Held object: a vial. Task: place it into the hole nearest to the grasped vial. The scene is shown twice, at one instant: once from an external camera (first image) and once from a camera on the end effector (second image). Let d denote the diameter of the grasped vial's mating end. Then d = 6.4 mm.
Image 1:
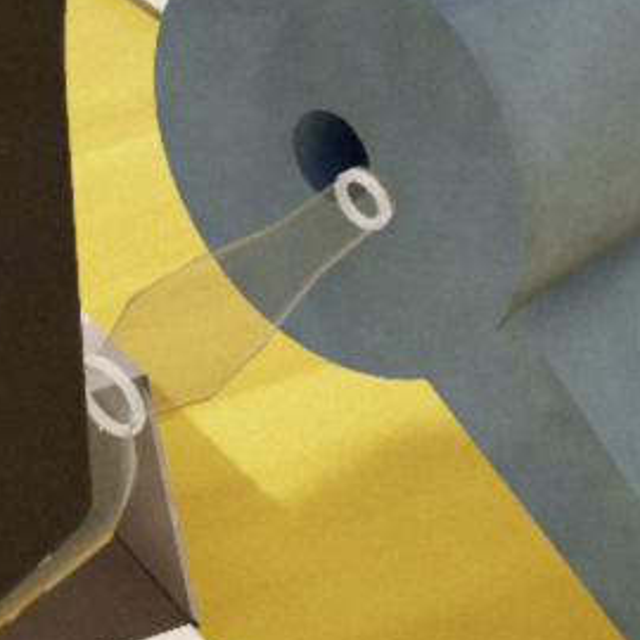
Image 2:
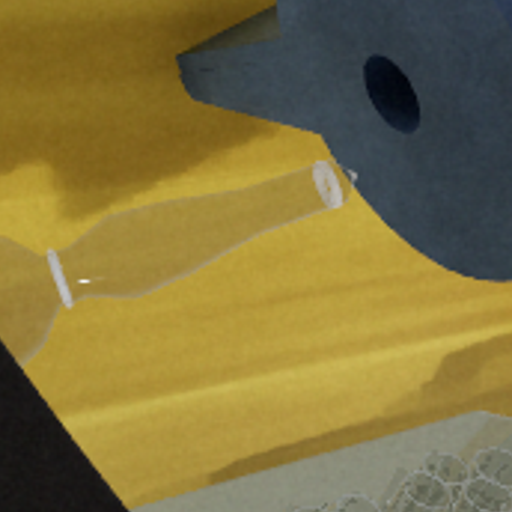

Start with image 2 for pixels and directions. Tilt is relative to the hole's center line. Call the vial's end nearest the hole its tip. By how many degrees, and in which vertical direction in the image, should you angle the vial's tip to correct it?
7° up
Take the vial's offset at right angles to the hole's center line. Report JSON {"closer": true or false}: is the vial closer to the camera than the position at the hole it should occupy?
{"closer": false}
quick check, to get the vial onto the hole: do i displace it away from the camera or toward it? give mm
toward the camera, 7.1 mm
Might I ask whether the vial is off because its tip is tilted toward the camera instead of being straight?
Yes
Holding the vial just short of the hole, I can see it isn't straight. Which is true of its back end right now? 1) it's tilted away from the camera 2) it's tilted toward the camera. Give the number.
1
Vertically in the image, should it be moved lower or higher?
Higher
